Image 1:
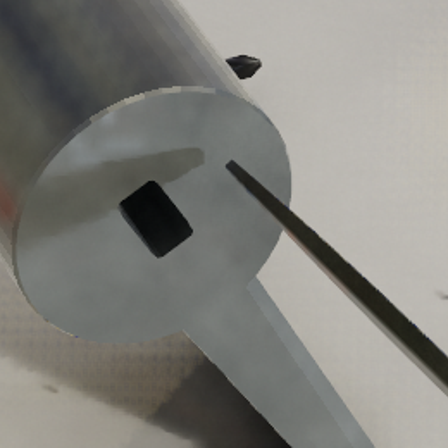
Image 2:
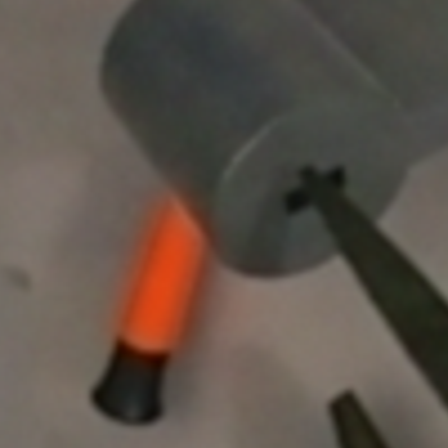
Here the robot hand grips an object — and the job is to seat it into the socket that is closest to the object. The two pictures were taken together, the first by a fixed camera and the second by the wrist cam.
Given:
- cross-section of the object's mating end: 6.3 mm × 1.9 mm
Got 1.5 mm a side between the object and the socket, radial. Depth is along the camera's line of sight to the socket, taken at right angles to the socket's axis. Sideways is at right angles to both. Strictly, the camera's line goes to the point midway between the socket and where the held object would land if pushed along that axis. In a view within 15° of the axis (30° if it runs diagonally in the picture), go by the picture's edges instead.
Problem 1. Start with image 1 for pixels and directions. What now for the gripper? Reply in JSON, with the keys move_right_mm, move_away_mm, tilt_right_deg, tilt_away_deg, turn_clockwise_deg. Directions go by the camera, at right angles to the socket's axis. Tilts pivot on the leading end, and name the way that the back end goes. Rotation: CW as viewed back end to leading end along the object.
{"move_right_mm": -9.3, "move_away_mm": 3.1, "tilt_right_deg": -6, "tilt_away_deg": 4, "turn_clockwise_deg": 1}
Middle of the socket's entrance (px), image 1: (155, 219)
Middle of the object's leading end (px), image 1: (231, 167)
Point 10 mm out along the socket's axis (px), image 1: (193, 273)
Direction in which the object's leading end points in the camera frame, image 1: [-0.44, -0.35, 0.82]
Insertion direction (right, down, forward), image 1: [-0.40, -0.46, 0.79]
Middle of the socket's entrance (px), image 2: (315, 190)
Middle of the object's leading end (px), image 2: (303, 169)
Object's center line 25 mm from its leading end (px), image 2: (401, 294)
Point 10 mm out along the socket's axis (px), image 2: (355, 238)
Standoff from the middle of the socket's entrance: 4.0 mm
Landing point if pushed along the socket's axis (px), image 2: (287, 150)
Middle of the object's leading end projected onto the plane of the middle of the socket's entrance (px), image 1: (216, 146)

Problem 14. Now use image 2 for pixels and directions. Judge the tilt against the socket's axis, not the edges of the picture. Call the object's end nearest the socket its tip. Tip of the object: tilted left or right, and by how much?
Right by 2°

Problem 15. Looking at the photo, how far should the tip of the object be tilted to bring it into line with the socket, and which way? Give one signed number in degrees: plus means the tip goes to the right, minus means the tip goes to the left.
-2°
